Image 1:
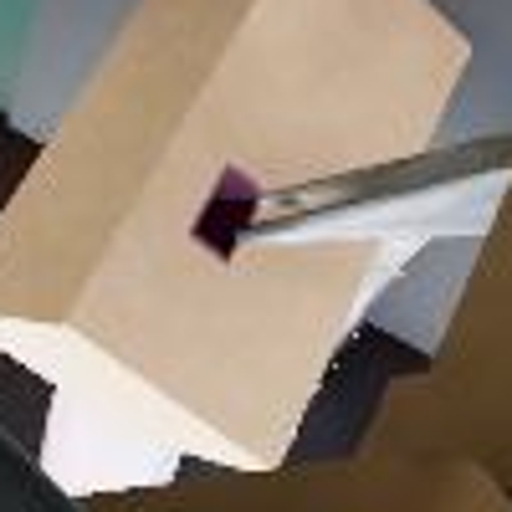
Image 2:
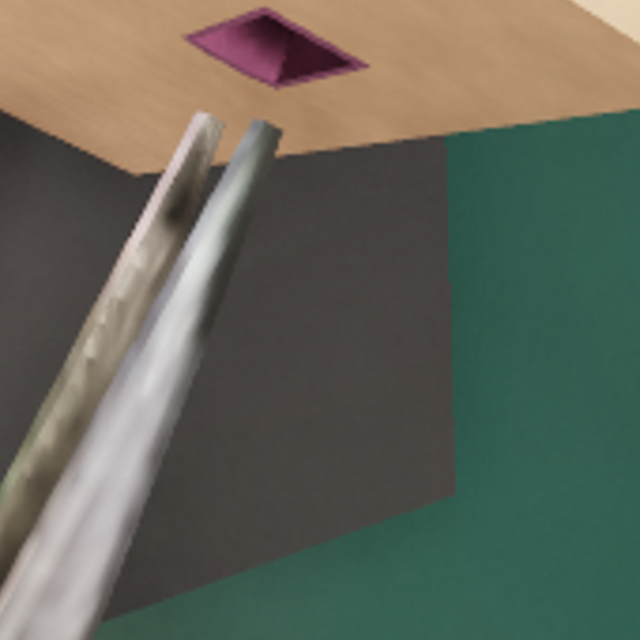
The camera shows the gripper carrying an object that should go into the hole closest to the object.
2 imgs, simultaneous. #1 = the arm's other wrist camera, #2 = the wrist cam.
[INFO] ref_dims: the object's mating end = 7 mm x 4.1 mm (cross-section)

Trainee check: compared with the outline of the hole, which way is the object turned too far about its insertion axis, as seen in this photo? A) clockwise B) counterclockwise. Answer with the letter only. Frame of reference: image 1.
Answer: A
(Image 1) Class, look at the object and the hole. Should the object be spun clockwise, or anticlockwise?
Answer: anticlockwise
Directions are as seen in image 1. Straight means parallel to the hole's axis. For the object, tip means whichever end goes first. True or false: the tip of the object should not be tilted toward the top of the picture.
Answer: False
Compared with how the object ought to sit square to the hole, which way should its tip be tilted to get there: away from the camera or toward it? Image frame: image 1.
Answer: Away from the camera
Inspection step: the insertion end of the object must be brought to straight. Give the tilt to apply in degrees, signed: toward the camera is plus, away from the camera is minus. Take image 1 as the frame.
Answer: -4°
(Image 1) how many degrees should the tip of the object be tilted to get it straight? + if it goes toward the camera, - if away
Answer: -4°
